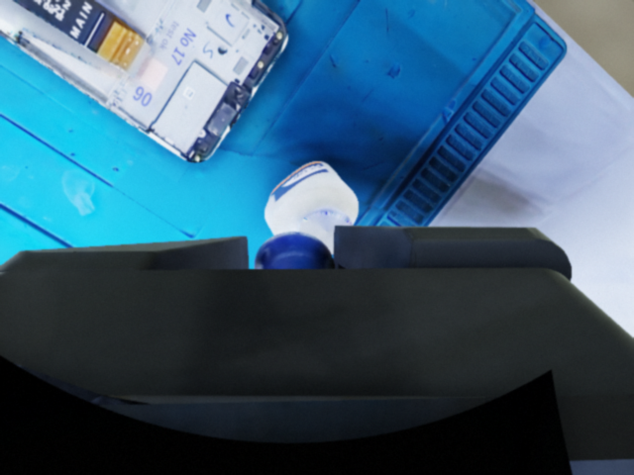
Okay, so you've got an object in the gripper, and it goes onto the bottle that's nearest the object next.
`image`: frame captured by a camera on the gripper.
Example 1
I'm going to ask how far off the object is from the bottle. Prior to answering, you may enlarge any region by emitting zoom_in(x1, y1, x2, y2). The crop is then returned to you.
zoom_in(180, 160, 400, 380)
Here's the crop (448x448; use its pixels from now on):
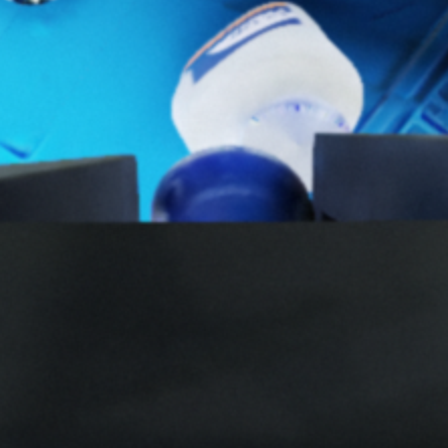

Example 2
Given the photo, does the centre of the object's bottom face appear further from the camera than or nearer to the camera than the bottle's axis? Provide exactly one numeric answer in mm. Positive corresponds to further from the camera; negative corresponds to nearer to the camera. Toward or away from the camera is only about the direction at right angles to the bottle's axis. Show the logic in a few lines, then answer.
Leading end at (231, 214), bottle at (297, 145)
Gap along the axis ≈ 20.3 mm
Pushed straight on, it lands at (227, 172)
Its miss has a component of 9.9 px further from the camera
Scale that way ≈ 5.91 px/mm
Offset = 9.9 / 5.91 = 1.7 mm
So: 1.7

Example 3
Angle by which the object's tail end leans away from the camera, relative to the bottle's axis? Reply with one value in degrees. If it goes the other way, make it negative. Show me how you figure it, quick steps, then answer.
Leading end at (231, 214)
10 mm back along its center line: (235, 240)
If it were straight, that would be at (234, 240)
The difference has a component of 0.2 px further from the camera
At about 7.1 px/mm, that's 0.2 / 7.1 = 0.0 mm
Its tail end leans asin(0.0 / 10) = 0° that way
So: 0

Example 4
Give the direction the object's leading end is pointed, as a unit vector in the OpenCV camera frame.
[-0.10, -0.28, 0.95]
